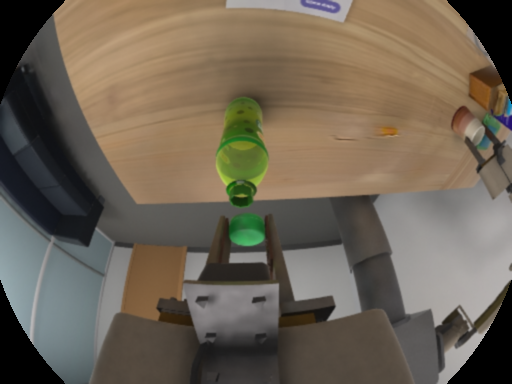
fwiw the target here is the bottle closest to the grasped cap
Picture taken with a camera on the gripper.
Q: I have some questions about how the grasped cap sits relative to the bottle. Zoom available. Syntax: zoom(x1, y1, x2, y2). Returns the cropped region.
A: zoom(180, 150, 300, 270)
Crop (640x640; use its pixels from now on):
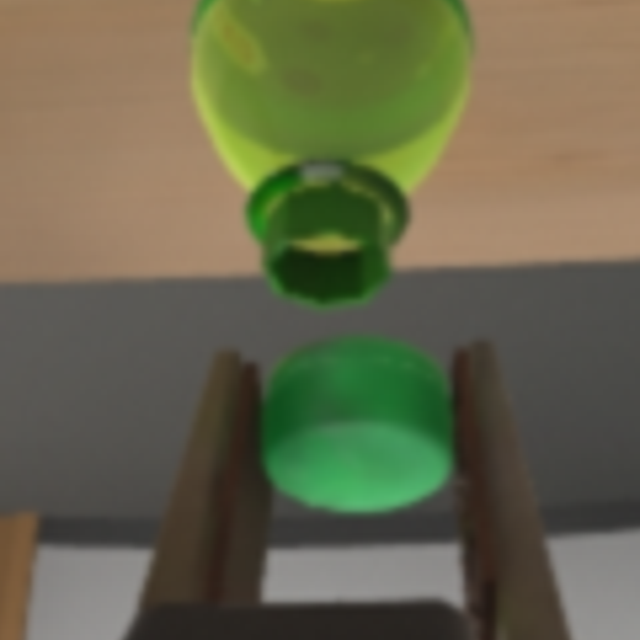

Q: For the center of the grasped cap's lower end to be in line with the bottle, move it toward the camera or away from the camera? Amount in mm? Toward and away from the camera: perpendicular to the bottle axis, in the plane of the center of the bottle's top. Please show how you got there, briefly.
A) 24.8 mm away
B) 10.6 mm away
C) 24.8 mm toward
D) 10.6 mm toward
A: Leading end at (358, 390), bottle at (327, 271)
Gap along the axis ≈ 32.1 mm
Pushed straight on, it lands at (356, 236)
Its miss has a component of 35.5 px toward the camera
Scale that way ≈ 3.35 px/mm
Offset = 35.5 / 3.35 = 10.6 mm
Final answer: B

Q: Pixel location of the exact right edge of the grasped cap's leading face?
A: (448, 390)

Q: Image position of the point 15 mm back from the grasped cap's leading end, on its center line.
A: (357, 470)

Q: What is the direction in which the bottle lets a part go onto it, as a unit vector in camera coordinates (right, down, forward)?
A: [-0.04, -0.77, 0.64]

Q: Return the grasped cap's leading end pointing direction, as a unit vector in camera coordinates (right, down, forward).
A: [-0.02, -0.73, 0.69]

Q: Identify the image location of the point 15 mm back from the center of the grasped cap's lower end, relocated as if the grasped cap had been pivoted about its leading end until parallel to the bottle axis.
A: (359, 473)

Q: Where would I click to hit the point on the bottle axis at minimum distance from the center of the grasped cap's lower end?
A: (325, 421)
